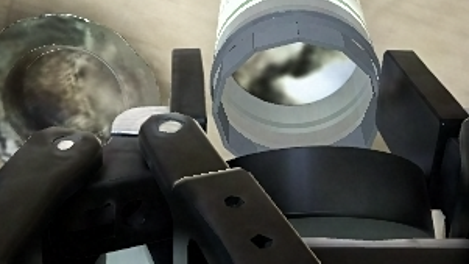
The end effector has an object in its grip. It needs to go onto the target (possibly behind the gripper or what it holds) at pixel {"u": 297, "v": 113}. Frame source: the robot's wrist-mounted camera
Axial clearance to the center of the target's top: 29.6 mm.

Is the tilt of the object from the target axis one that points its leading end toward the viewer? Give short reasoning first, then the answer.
If it were straight, the object would be seen about 40° from end-on
It's seen about 72° from end-on
Its rear end leans 72 - 40 = 32° away from the viewer, so its leading end points toward the viewer
So: yes
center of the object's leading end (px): [306, 187]
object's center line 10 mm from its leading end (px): [311, 232]
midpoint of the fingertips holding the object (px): [286, 81]
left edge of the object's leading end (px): [194, 194]
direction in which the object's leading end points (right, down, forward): [0.01, -0.86, 0.51]
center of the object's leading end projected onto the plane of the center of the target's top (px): [297, 113]
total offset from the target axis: 0.2 mm
